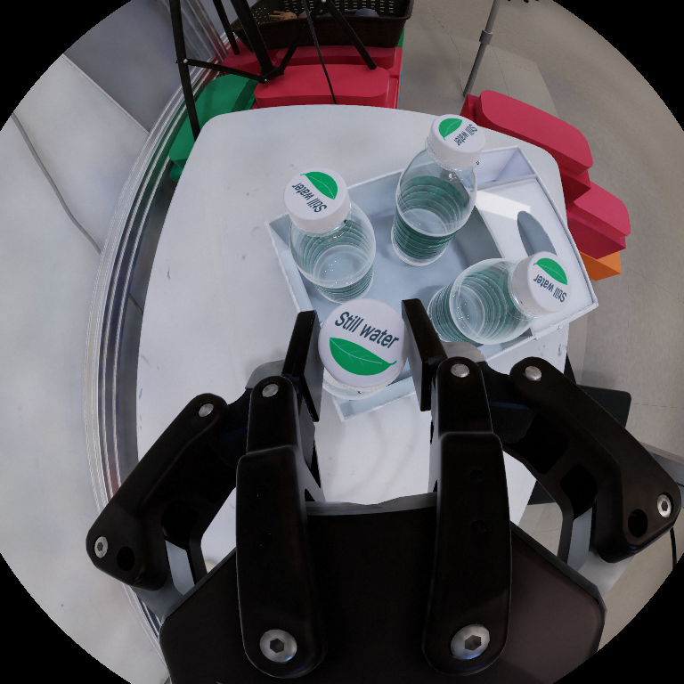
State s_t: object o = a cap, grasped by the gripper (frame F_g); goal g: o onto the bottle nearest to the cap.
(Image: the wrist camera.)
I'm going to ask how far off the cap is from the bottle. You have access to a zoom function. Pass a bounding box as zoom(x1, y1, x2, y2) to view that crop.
zoom(280, 270, 430, 420)
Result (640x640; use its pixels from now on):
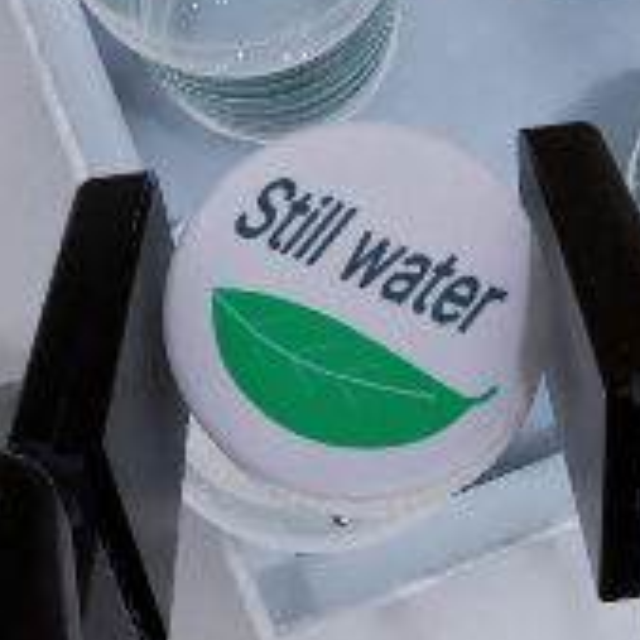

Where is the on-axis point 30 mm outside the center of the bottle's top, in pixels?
(251, 406)

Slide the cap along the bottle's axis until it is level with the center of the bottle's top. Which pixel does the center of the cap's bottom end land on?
(365, 337)

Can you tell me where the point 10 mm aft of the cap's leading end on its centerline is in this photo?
(358, 316)

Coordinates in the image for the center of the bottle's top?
(282, 384)

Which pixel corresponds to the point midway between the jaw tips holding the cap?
(351, 241)

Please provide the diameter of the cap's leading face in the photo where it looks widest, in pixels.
354 px

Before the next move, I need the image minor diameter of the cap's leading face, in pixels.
344 px

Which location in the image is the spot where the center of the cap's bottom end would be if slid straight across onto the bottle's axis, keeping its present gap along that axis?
(273, 390)

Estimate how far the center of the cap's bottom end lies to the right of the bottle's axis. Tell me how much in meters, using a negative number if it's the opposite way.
0.0084

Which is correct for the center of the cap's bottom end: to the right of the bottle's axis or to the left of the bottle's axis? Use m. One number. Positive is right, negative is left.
0.0084

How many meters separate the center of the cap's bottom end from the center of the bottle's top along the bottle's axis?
Unclear from nearly end-on: roughly 0.0000 to 0.0130 m. A look from the side would settle it.

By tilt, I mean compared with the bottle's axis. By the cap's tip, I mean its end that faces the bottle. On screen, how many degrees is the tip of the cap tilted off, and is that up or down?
12°, down

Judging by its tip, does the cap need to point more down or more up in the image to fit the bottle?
up

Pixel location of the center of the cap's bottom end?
(364, 339)

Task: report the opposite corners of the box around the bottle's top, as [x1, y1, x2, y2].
[158, 258, 408, 507]

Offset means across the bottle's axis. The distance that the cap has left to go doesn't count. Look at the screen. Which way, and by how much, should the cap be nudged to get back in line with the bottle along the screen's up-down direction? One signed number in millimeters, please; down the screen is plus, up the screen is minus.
+4.7 mm

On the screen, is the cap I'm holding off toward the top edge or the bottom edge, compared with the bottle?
top
